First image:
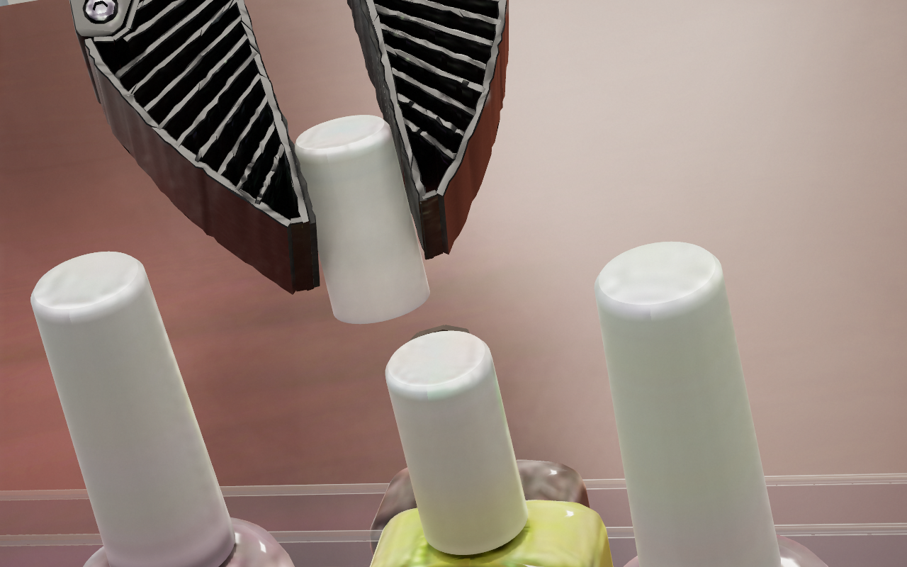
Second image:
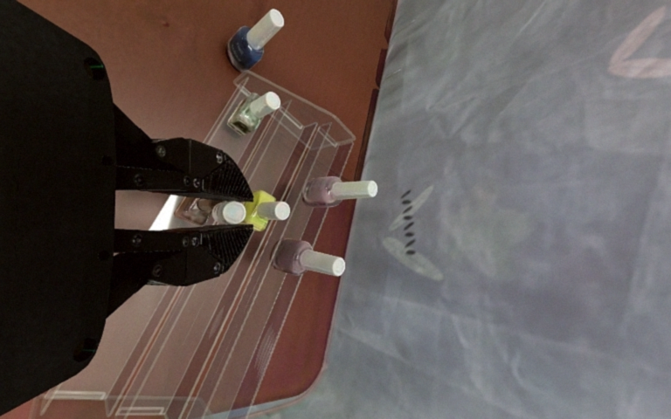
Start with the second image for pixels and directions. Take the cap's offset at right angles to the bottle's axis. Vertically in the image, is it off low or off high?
Low

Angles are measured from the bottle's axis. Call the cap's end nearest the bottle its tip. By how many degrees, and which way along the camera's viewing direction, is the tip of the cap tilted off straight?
8° away from the camera

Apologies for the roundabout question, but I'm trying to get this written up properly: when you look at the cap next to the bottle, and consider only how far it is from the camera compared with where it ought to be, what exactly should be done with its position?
Move it closer to the camera

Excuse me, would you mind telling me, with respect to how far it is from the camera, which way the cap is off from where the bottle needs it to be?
Too far from the camera

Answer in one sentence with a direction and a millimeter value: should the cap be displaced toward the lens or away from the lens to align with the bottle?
It should be displaced 1 mm toward the lens.
